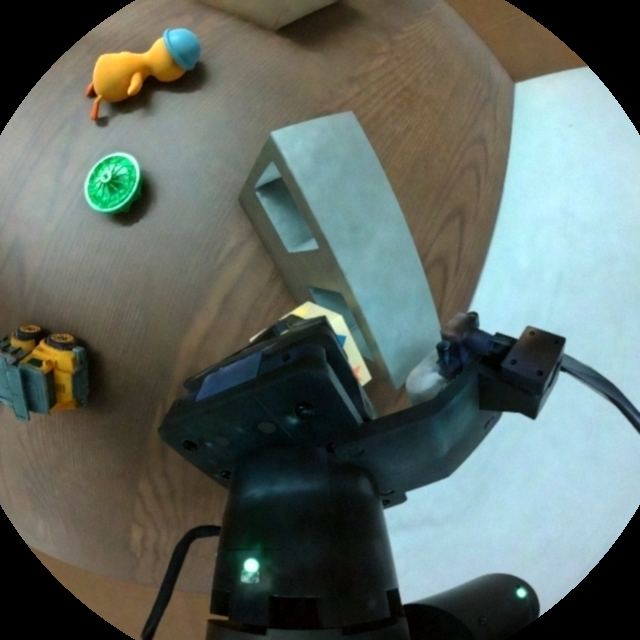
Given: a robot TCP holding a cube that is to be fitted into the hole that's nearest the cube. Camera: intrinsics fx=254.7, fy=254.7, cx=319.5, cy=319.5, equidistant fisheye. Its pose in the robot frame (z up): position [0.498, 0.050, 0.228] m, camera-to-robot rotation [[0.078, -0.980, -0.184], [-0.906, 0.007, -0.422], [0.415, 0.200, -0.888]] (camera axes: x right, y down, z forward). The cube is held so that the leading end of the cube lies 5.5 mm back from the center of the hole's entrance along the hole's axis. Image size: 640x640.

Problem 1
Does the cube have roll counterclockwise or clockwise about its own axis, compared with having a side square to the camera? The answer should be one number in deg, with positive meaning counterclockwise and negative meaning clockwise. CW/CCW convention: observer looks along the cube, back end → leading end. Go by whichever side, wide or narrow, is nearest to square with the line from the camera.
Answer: -30
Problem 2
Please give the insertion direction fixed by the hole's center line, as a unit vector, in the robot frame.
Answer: [0.56, -0.83, 0.00]
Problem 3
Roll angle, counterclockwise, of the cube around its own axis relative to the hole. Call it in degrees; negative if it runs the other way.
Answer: -1
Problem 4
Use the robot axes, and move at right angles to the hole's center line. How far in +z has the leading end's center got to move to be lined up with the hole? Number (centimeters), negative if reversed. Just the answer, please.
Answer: -0.2
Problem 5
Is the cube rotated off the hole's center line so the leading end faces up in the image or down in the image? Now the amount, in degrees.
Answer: Down, 1°
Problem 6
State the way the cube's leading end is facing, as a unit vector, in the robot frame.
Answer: [0.56, -0.83, 0.02]
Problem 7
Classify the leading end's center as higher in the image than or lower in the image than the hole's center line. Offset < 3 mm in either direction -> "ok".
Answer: Lower
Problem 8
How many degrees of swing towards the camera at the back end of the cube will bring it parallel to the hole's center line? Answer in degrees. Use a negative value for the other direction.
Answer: +1
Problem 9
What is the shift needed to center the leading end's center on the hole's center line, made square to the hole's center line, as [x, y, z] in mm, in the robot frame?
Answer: [7.5, 5.1, -1.5]
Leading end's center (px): [339, 337]
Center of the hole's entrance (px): [338, 321]
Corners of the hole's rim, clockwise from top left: [306, 285], [341, 292], [375, 362], [336, 340]
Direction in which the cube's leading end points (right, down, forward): [0.80, -0.55, 0.23]
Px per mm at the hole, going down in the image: 1.5
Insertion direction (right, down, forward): [0.79, -0.56, 0.25]
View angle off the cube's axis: 75°
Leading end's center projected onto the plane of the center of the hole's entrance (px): [345, 332]
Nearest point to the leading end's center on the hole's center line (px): [332, 326]
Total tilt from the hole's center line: 1°
